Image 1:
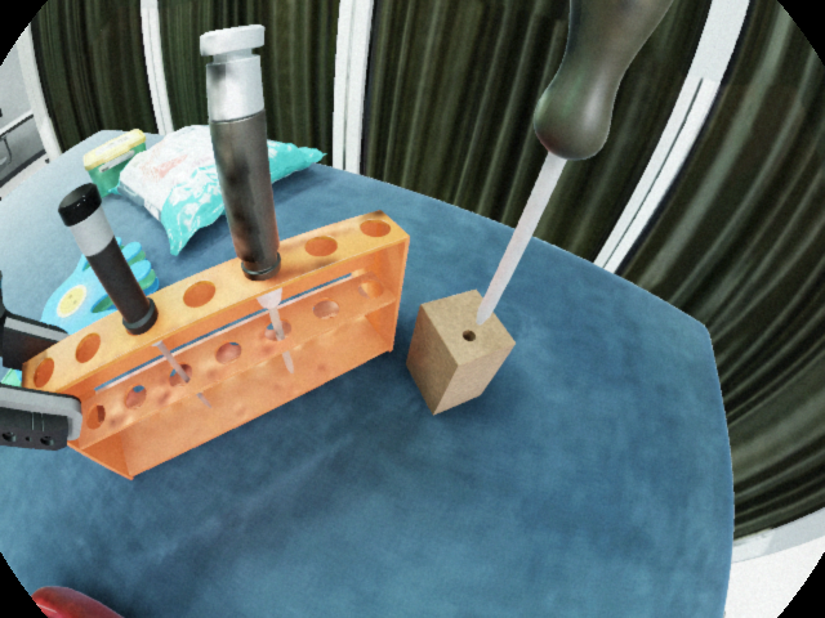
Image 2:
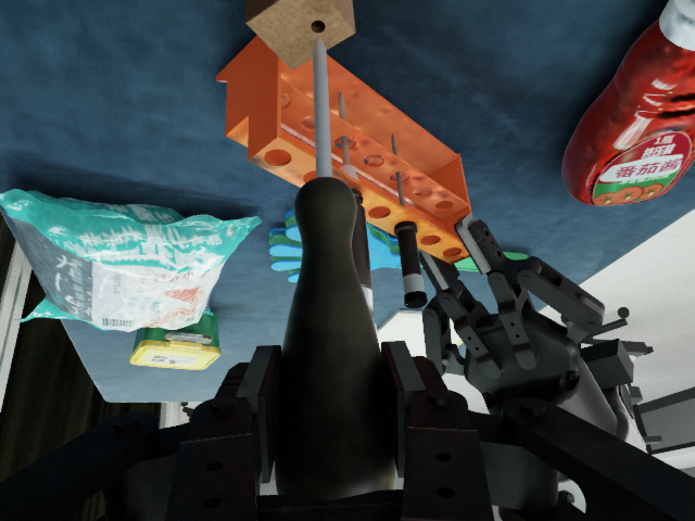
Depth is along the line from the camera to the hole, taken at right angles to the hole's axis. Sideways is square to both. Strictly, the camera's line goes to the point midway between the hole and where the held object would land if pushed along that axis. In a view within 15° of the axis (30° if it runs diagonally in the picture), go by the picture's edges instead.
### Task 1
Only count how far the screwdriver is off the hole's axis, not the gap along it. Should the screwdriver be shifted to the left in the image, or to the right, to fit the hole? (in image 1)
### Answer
It should be shifted to the left.
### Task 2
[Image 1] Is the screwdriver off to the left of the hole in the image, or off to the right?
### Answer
It's off to the right.
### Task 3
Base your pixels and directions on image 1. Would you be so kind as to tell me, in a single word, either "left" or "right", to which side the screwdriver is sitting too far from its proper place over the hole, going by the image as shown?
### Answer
right
